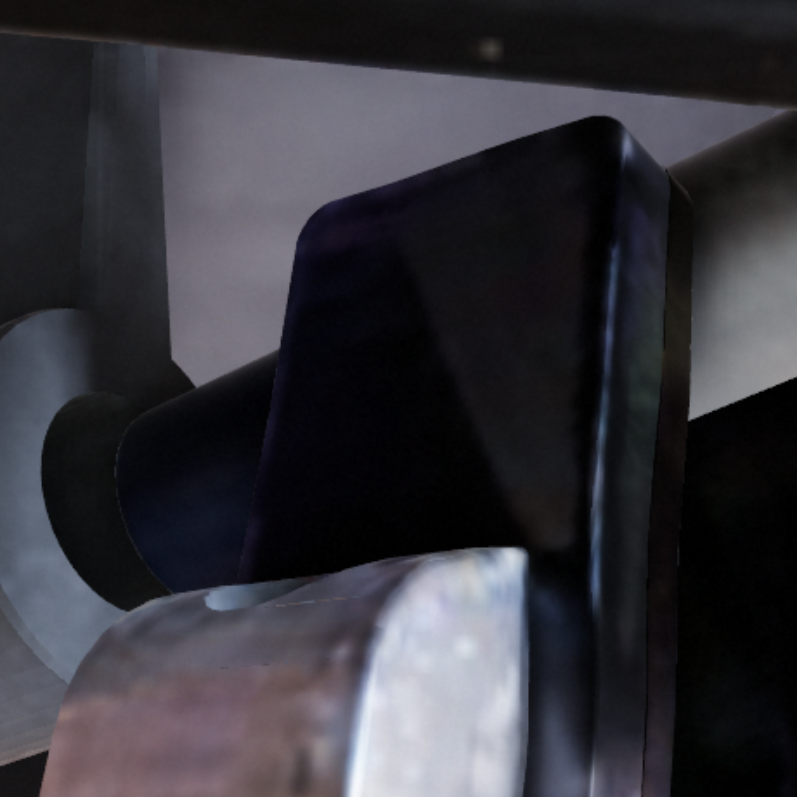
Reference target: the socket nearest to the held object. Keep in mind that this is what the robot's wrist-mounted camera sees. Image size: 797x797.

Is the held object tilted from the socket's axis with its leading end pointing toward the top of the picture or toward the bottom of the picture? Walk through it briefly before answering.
Leading end at (186, 510)
30 mm back along its center line: (578, 337)
If it were straight, that would be at (583, 358)
The difference has a component of 20.9 px toward the top of the picture
At about 16.79 px/mm, that's 20.9 / 16.79 = 1.2 mm
Its back end leans asin(1.2 / 30) = 2° that way, so its leading end points toward the bottom of the picture
=> down
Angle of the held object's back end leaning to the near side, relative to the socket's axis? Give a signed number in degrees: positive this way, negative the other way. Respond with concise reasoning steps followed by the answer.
If it were straight, the held object would be seen about 54° from end-on
It's seen about 55° from end-on
Its back end leans 55 - 54 = 1° to the far side, so its leading end points to the near side
=> -1
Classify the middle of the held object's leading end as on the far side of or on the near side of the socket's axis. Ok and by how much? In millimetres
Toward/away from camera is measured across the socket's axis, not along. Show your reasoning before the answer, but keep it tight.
Leading end at (186, 510), socket at (127, 501)
Gap along the axis ≈ 1.9 mm
Pushed straight in, it lands at (164, 518)
Its miss has a component of 28.3 px to the far side
Scale that way ≈ 9.6 px/mm
Offset = 28.3 / 9.6 = 2.9 mm
=> 2.9 mm to the far side
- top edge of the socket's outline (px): (85, 392)
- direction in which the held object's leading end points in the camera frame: [-0.87, 0.38, 0.33]
